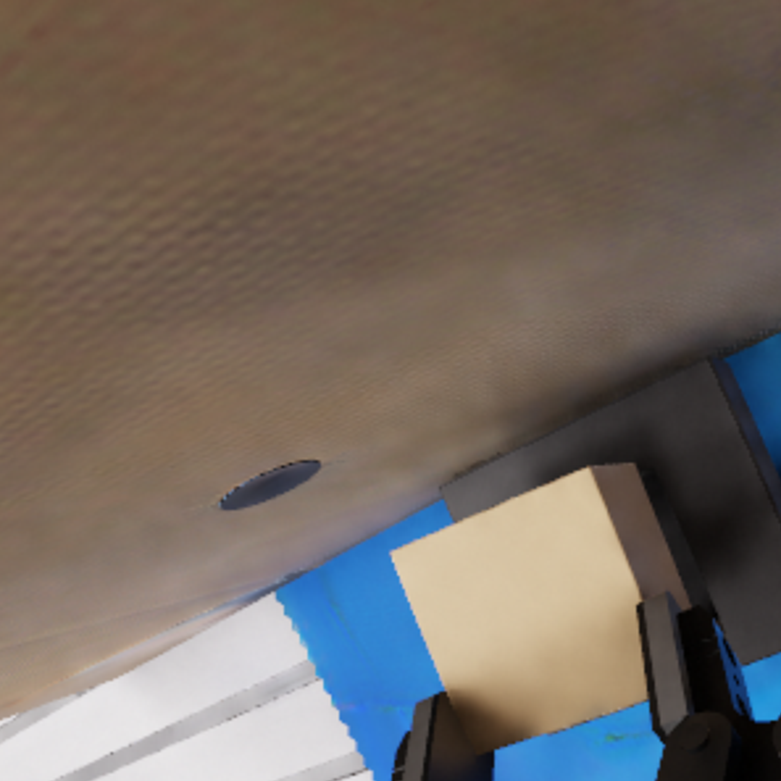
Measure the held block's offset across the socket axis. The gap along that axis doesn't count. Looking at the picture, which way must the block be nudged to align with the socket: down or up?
Down
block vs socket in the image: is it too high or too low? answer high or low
high
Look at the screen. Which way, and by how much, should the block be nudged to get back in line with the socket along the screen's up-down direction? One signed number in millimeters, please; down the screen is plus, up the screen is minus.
+3.3 mm
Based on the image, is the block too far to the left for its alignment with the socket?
Yes
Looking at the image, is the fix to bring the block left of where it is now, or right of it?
The fix is to bring it right.
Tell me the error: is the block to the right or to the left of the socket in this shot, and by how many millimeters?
To the left, 1.7 millimeters
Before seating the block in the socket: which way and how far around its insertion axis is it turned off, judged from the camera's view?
clockwise 2°
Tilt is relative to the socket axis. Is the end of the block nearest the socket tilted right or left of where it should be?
left
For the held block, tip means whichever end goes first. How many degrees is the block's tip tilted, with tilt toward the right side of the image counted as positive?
-4°
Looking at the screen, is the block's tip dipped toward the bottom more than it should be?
Yes
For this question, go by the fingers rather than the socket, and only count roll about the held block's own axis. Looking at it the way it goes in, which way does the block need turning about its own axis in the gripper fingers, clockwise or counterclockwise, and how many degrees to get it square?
4° counterclockwise
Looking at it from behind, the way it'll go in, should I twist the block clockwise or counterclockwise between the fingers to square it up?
counterclockwise
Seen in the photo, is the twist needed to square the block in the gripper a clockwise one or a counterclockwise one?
It's a counterclockwise twist.
